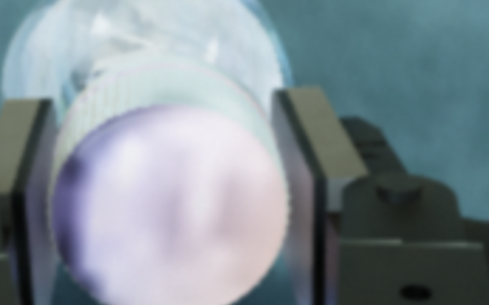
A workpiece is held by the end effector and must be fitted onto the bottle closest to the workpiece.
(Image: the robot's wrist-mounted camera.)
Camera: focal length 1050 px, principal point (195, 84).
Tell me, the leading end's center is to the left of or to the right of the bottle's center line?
Right
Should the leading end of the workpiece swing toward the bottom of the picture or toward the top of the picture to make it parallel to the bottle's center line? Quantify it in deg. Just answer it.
Down, 10°
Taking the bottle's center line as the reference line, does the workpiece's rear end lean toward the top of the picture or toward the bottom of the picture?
Down
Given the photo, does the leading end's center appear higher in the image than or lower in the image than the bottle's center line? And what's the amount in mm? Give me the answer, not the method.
Lower, 1.8 mm
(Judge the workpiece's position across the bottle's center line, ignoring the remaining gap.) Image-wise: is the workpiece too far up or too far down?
Too far down
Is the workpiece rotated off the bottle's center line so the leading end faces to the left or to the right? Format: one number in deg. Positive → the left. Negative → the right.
1
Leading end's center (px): (166, 159)
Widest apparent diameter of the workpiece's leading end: 220 px
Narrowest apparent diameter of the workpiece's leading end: 204 px
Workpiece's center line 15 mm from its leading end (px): (168, 201)
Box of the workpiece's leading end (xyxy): [55, 54, 275, 259]
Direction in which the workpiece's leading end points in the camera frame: [-0.05, -0.30, 0.95]
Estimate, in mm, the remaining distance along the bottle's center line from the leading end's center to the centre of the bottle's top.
Can't tell exactly from nearly end-on: roughly 0 to 11 mm. A look from the side would settle it.
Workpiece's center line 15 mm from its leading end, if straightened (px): (167, 181)
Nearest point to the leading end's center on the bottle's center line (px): (146, 148)
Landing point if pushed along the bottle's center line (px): (166, 154)
